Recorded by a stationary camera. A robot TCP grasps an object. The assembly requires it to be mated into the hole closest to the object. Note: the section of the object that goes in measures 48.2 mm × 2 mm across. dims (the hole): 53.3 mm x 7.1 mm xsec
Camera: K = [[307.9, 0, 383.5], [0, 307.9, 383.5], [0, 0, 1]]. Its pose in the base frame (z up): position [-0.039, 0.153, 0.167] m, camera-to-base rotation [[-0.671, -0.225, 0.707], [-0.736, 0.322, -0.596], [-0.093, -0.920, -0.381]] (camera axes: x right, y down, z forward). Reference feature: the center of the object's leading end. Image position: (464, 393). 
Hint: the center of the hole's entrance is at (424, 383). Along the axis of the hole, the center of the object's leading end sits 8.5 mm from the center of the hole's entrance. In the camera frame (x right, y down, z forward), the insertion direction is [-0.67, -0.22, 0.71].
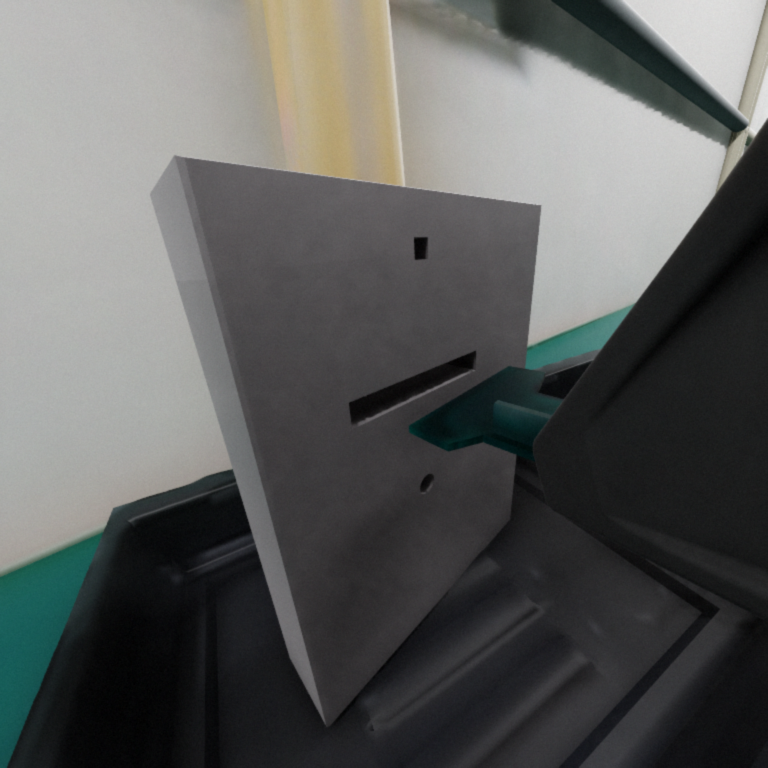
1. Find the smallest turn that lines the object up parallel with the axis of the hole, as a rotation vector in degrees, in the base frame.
[0, 1, -1]

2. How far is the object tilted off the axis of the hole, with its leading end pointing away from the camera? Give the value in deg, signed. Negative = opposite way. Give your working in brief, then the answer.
If it were straight, the object would be seen about 60° from end-on
It's seen about 60° from end-on
Its tail end leans 60 - 60 = 0°
Final answer: 0

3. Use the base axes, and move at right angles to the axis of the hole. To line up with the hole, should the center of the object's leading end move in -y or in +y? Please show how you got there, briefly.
Move down in the image ≈ 0.3 mm, along [0.00, 0.49, -0.87]
Move away from the camera ≈ -8.3 mm, along [0.00, -0.87, -0.49]
y: 0.3 × 0.49 + -8.3 × -0.87 = 7.4 mm
Final answer: +y

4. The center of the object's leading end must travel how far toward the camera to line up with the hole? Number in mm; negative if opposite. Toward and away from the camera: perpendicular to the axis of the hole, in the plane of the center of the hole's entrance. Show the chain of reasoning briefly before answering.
Leading end at (464, 393), hole at (424, 383)
Gap along the axis ≈ 8.5 mm
Pushed straight in, it lands at (440, 387)
Its miss has a component of 16.6 px away from the camera
Scale that way ≈ 2.01 px/mm
Offset = 16.6 / 2.01 = 8.3 mm
Final answer: 8.3

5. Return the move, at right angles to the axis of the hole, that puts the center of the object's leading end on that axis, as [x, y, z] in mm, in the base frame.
[0.0, 7.4, 3.8]

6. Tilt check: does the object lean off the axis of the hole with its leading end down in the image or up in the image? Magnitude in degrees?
Up, 1°

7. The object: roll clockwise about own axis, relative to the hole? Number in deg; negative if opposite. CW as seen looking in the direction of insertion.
-3

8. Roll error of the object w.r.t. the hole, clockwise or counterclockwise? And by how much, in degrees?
Counterclockwise, 3°

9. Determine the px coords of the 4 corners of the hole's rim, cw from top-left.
(348, 402), (476, 350), (475, 370), (352, 429)

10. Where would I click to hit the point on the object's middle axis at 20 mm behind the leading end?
(535, 415)

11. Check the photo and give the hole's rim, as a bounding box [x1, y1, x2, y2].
[348, 350, 476, 429]

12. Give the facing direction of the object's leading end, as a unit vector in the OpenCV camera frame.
[-0.68, -0.24, 0.69]

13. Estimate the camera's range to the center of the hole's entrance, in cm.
9.0 cm

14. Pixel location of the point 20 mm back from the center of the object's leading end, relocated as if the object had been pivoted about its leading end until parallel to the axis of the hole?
(535, 414)
